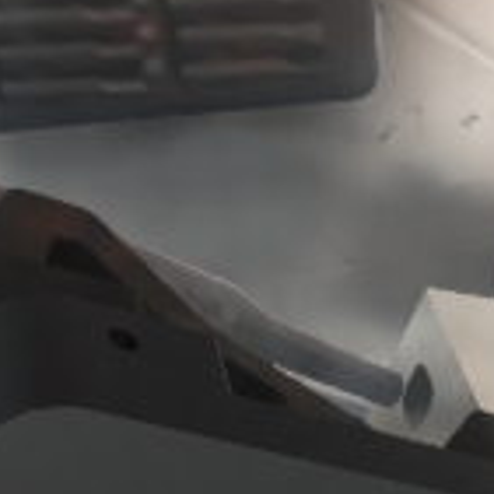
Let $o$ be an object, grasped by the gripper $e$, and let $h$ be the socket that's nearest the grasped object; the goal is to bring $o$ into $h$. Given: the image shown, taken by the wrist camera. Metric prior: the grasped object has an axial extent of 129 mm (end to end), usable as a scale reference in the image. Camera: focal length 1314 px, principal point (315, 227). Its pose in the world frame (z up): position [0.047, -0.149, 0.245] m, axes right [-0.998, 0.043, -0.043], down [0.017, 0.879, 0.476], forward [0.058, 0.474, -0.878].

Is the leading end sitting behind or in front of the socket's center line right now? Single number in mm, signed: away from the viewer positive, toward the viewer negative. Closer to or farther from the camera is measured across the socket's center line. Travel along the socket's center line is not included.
-1.6
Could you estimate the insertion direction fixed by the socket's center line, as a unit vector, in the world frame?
[-0.89, 0.36, -0.26]
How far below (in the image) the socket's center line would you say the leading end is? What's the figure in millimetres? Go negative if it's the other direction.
-0.2
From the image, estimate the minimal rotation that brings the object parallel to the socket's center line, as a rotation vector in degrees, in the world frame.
[-5, -7, 10]
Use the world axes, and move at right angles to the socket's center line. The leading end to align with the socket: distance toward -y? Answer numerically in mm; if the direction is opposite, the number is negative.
-0.9
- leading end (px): (398, 393)
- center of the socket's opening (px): (417, 396)
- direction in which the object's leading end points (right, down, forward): [0.87, 0.39, 0.31]
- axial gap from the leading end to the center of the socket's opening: 4.5 mm
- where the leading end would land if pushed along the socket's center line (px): (422, 396)
